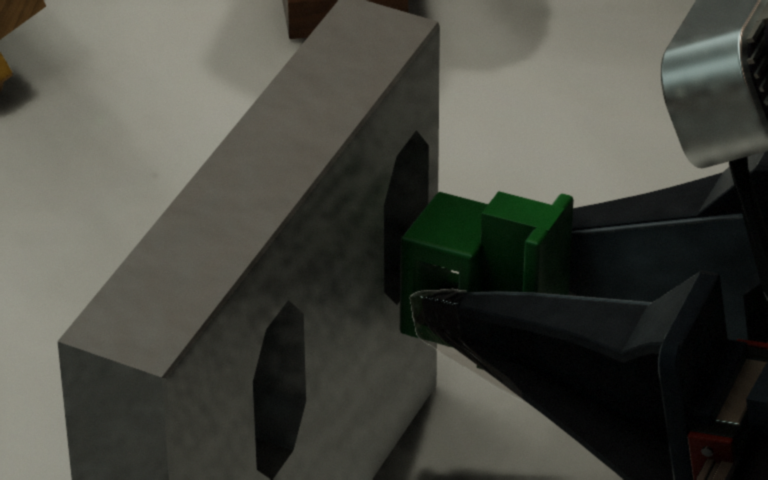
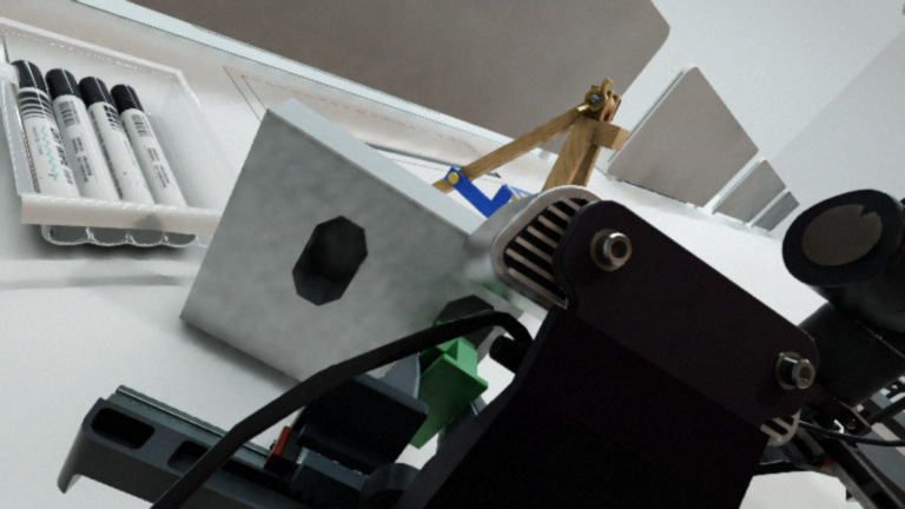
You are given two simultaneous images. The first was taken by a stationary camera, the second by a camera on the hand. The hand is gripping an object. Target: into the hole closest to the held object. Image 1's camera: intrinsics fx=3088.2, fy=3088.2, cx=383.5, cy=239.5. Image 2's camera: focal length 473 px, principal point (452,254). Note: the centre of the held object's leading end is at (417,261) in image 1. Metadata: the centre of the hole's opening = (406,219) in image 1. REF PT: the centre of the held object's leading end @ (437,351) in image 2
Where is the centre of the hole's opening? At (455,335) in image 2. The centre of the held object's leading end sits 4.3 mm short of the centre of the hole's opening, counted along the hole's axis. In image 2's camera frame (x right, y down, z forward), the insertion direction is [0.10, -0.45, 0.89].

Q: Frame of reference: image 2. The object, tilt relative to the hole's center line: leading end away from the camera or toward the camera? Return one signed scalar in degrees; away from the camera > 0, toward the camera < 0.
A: 1

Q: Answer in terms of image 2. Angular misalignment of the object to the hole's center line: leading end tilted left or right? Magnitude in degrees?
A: Left, 2 degrees

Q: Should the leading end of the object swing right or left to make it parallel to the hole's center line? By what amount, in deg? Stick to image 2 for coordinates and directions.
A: Right, 2 degrees

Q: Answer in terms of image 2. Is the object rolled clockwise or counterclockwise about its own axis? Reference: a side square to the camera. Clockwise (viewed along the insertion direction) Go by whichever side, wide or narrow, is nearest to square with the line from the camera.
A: Clockwise

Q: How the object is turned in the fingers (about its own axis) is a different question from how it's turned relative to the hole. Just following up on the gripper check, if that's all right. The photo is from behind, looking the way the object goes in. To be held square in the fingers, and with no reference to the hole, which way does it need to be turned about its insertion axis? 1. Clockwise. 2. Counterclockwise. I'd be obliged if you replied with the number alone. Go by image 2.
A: 2

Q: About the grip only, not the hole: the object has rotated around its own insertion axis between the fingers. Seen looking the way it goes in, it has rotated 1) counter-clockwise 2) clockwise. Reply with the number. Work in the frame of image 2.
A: 2

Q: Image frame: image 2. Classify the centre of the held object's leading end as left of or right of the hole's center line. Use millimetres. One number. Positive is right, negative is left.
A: -6.6

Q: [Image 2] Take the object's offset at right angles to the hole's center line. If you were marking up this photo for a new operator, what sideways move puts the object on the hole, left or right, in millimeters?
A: Right, 6.6 mm

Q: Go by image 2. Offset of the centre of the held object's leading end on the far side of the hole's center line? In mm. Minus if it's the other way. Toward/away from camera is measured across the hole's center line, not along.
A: 7.0
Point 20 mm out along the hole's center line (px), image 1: (485,244)
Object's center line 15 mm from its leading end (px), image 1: (476,277)
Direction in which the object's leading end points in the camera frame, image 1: [-0.91, -0.24, 0.33]
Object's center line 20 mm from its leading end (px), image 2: (433,382)
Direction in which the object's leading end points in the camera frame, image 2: [0.05, -0.44, 0.89]
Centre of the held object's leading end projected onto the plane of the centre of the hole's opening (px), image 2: (438,345)
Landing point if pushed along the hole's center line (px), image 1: (400,256)

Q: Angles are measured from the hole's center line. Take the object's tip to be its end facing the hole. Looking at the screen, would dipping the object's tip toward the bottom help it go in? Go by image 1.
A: No

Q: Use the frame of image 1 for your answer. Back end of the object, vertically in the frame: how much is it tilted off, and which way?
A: 3°, up
